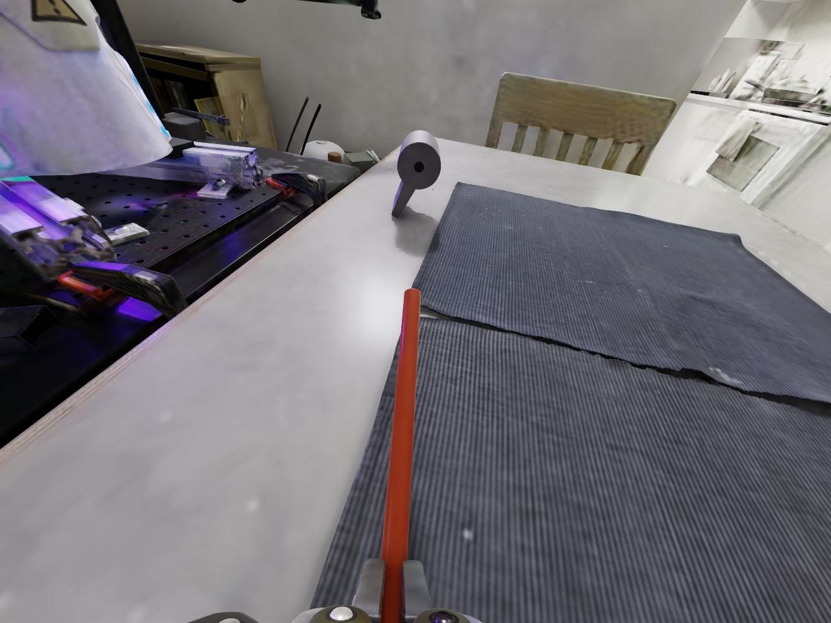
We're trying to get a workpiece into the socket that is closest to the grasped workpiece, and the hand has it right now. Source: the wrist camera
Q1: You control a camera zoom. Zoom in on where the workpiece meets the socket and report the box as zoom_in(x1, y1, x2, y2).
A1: zoom_in(290, 110, 540, 360)
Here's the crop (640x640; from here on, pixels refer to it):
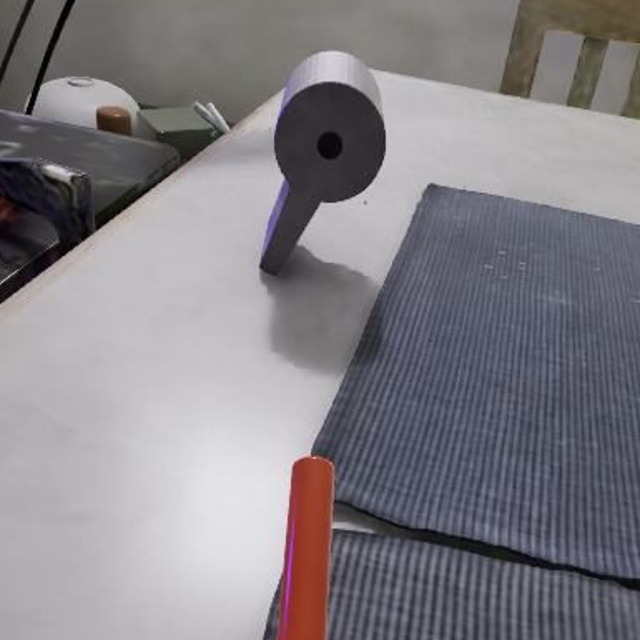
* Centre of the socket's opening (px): [329, 145]
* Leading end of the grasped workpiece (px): [313, 468]
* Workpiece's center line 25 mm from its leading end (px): [305, 583]
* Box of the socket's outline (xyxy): [317, 131, 342, 159]
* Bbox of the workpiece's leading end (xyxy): [291, 455, 334, 479]
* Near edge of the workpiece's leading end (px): [313, 455]
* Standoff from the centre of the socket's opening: 228.5 mm
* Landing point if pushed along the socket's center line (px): [330, 129]
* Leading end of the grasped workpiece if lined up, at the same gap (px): [311, 492]
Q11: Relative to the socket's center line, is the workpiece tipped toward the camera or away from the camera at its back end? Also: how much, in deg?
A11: Away, 17°
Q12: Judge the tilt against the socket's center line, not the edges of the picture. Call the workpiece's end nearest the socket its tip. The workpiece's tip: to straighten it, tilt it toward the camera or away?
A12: Away, by 17°.
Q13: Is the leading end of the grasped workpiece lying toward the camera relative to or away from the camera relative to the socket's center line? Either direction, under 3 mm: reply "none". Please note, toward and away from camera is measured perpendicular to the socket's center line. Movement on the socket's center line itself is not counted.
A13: Toward
